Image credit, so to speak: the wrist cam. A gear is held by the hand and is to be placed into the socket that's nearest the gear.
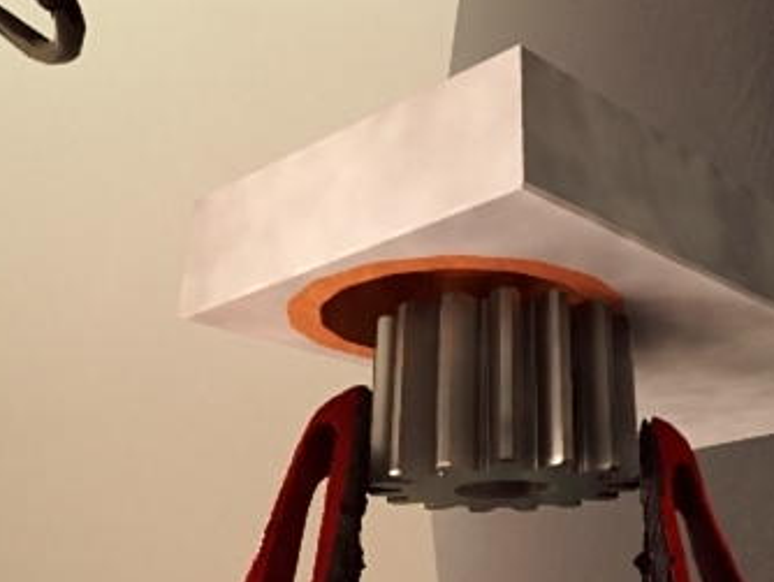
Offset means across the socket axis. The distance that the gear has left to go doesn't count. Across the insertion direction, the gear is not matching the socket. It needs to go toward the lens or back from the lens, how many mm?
Toward the lens, 5.9 mm.
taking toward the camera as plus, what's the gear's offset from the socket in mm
-5.9 mm
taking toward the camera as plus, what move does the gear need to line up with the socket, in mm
+5.9 mm
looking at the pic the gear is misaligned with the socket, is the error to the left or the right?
to the right
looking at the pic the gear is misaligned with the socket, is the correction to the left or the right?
to the left
